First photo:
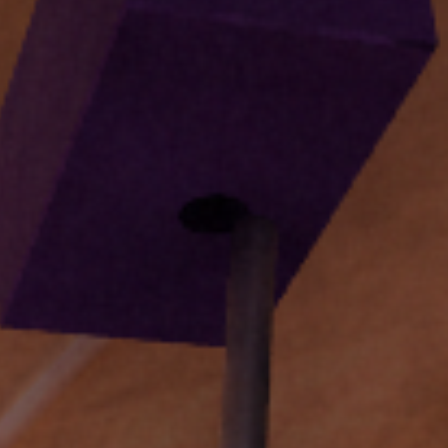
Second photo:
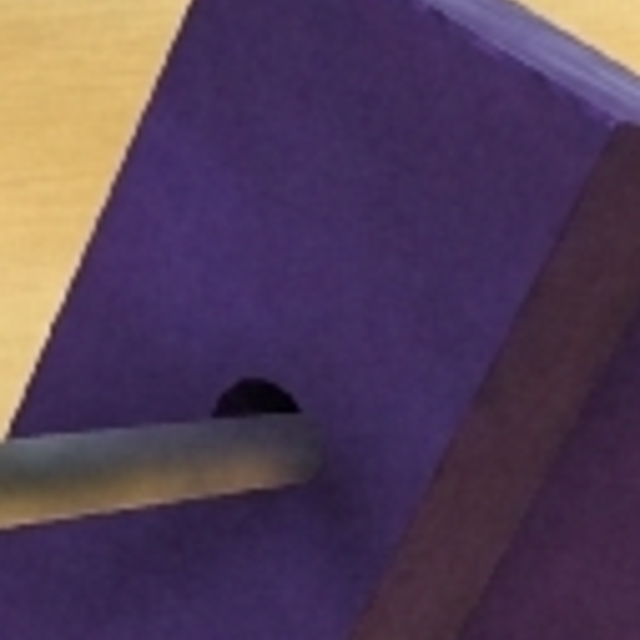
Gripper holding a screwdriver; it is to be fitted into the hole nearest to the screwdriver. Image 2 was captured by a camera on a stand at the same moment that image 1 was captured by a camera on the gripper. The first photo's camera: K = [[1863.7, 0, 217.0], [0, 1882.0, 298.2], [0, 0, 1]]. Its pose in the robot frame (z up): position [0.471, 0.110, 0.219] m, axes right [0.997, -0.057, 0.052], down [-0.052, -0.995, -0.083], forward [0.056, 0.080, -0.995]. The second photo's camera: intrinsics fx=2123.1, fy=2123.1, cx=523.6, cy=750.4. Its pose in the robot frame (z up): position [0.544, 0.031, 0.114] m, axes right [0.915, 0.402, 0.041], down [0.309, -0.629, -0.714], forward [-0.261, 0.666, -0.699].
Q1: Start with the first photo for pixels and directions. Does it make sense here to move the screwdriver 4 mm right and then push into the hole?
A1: No. That move goes the wrong way. Swing the screwdriver's back end 7 degrees right, pivoting on its leading end. Shift the screwdriver 4 mm left. Then push it straight in.
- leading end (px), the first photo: [254, 223]
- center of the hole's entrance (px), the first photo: [214, 214]
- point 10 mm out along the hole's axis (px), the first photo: [221, 298]
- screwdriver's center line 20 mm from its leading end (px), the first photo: [246, 394]
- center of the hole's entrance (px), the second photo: [258, 433]
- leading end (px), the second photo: [302, 446]
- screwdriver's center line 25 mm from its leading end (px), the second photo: [65, 478]
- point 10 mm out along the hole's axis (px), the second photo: [187, 450]
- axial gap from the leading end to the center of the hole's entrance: 2 mm
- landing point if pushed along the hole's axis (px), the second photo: [312, 443]
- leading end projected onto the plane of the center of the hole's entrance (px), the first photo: [253, 210]

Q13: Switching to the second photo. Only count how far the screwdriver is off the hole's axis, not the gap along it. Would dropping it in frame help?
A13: No

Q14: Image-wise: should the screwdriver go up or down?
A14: Up
